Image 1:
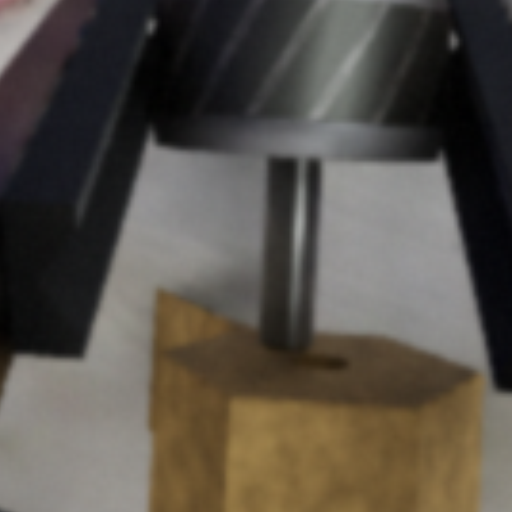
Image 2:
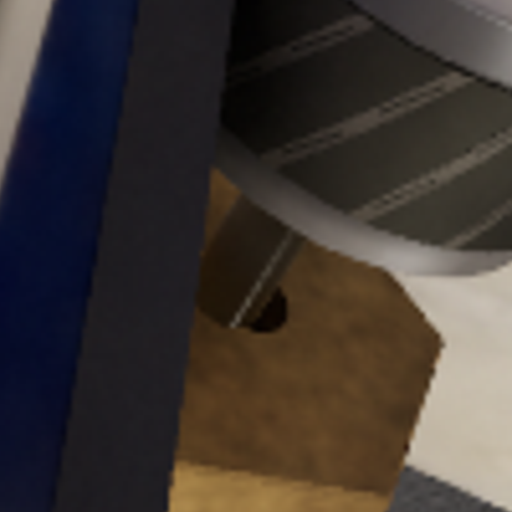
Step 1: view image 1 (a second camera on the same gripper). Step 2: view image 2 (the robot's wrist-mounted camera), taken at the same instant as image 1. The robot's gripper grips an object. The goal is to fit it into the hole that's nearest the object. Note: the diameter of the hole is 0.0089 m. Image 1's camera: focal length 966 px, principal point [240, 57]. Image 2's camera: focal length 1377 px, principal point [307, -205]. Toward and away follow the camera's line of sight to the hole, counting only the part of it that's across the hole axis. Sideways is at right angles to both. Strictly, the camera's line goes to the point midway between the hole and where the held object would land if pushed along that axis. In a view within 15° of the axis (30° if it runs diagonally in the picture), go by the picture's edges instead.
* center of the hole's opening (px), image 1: [319, 362]
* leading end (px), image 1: [285, 346]
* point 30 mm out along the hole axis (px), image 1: [327, 162]
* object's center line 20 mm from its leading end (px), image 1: [292, 209]
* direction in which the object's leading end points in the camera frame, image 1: [-0.05, 1.00, -0.06]
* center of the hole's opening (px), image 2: [251, 298]
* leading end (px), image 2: [221, 298]
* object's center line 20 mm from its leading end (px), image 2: [308, 161]
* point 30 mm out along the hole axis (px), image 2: [380, 95]
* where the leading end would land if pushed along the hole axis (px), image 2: [209, 317]
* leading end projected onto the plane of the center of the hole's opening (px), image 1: [284, 366]
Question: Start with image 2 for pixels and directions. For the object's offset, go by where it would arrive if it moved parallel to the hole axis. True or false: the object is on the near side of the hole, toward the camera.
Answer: True
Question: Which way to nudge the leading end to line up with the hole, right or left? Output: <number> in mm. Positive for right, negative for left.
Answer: 3
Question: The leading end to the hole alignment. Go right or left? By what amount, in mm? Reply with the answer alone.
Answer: 3 mm right
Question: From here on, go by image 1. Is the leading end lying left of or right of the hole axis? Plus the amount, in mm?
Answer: 5 mm left
